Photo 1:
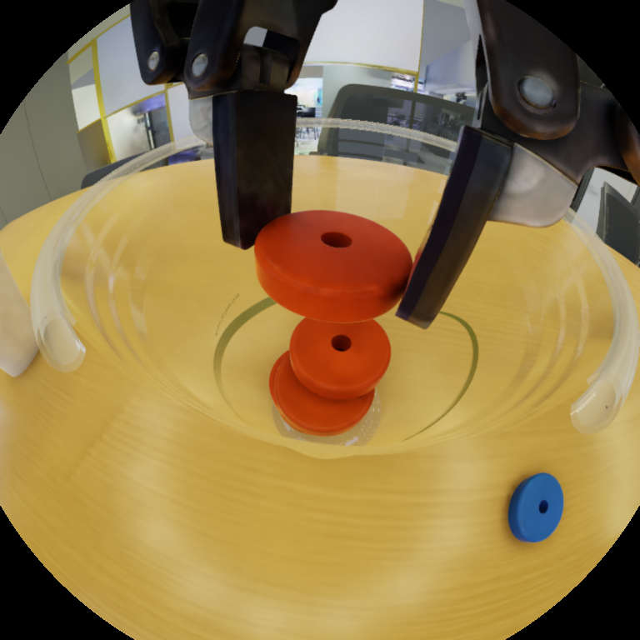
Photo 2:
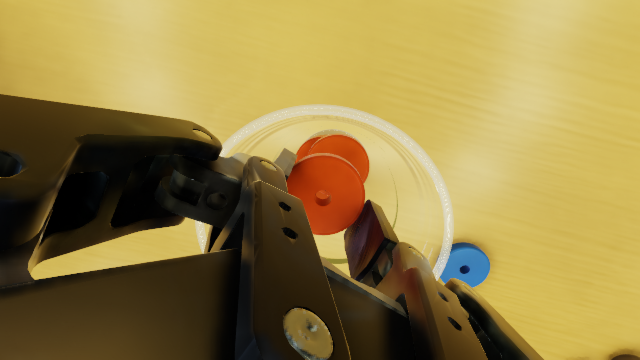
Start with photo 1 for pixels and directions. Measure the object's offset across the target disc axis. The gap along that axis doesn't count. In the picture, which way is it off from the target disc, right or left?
left
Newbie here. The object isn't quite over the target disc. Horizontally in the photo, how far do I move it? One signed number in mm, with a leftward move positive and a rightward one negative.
-5.3 mm
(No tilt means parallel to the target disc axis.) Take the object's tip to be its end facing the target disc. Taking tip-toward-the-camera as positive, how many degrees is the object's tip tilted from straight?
2 degrees
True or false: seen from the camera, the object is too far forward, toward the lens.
True
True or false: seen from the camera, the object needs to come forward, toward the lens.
False
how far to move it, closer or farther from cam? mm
farther, 3.4 mm
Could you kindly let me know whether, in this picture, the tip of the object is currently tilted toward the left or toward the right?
The tip is tilted toward the left.
